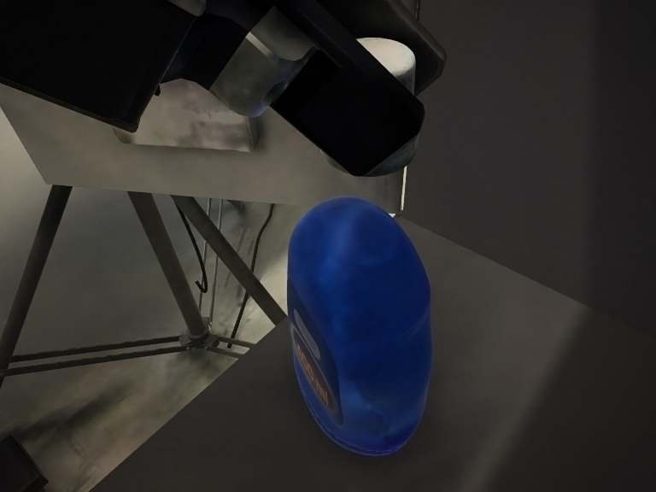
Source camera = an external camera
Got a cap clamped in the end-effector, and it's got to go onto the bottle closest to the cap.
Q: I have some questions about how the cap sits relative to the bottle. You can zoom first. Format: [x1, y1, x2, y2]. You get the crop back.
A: [170, 0, 510, 340]
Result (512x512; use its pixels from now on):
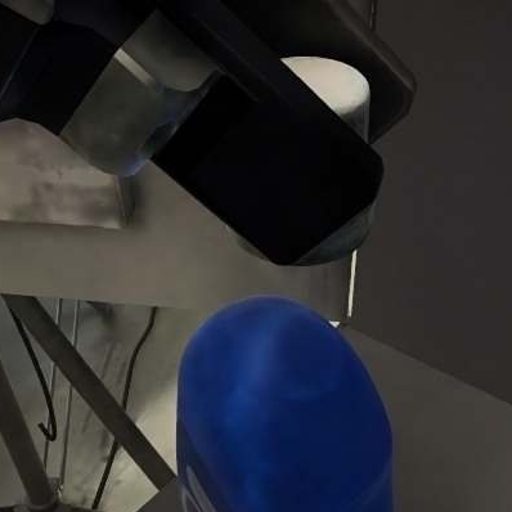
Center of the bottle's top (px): (273, 325)
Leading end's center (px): (298, 220)
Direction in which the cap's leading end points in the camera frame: [0.02, 0.67, 0.74]
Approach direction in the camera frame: [0.05, 0.70, 0.71]
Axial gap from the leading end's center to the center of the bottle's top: 27 mm
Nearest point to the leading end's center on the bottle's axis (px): (271, 213)
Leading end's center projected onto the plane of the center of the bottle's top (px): (296, 334)

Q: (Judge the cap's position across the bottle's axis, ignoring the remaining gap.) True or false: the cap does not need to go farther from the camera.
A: False

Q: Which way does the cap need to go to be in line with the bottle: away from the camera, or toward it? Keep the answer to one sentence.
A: It needs to go away from the camera.

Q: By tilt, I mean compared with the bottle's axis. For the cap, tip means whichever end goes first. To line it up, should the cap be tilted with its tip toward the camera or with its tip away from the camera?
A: Tilt it 2° with its tip toward the camera.

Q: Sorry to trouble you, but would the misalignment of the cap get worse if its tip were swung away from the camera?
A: Yes
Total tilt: 3°
